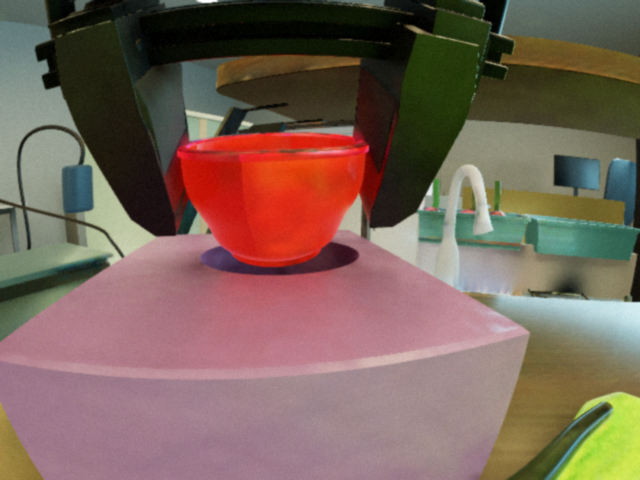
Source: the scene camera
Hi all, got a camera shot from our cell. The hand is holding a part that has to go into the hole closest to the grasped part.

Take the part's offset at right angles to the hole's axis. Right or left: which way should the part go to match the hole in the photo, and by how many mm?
Right, 1.0 mm
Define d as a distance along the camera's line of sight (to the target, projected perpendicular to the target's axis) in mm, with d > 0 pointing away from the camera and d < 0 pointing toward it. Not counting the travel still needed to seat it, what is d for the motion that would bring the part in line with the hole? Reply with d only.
3.3
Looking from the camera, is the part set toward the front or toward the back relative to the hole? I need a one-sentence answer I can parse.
It is set toward the front.
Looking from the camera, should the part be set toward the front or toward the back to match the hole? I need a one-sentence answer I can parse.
It should be set toward the back.
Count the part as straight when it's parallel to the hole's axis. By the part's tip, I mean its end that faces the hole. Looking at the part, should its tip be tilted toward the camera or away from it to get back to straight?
toward
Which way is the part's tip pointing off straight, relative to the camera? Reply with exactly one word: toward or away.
away
